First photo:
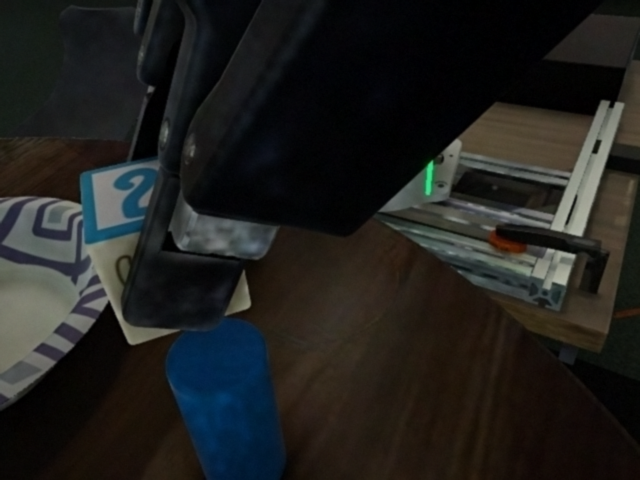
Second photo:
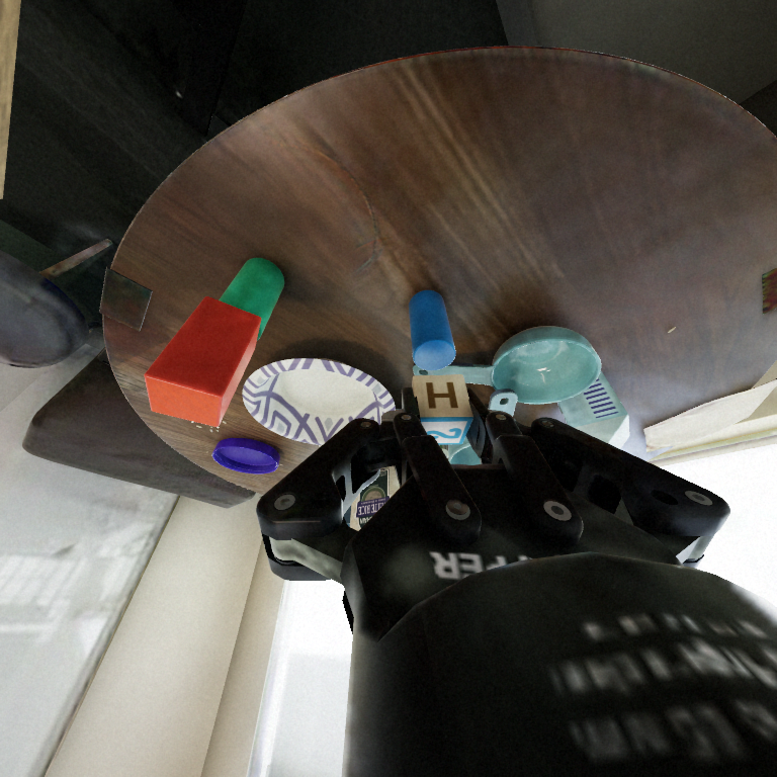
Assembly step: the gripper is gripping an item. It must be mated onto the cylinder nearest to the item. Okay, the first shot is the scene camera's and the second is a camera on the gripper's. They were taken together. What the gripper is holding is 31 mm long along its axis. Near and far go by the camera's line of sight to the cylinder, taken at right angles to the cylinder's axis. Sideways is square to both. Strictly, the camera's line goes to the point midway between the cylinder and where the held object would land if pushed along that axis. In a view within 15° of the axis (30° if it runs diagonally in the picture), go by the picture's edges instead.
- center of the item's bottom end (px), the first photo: [181, 288]
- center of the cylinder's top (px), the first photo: [215, 353]
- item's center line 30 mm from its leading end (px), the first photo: [150, 191]
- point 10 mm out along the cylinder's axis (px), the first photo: [209, 329]
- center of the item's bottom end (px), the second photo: [435, 389]
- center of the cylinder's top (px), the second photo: [434, 356]
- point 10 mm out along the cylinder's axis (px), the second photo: [435, 367]
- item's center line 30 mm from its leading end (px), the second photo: [441, 431]
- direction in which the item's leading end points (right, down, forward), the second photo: [-0.01, -0.78, 0.63]
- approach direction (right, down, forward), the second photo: [0.00, -0.77, 0.63]
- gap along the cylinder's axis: 26 mm
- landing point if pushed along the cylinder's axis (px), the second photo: [430, 360]
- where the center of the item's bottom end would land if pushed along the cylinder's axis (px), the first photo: [201, 352]

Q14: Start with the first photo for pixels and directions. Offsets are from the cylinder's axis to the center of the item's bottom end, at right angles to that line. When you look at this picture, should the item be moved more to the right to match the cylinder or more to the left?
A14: right

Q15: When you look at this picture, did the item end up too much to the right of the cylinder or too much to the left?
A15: left

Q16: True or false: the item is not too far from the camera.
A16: False

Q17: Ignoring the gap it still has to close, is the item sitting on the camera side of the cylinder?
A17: No

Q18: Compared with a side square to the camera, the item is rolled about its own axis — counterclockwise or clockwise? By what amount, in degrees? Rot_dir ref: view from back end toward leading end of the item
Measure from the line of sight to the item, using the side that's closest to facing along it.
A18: clockwise, 1°
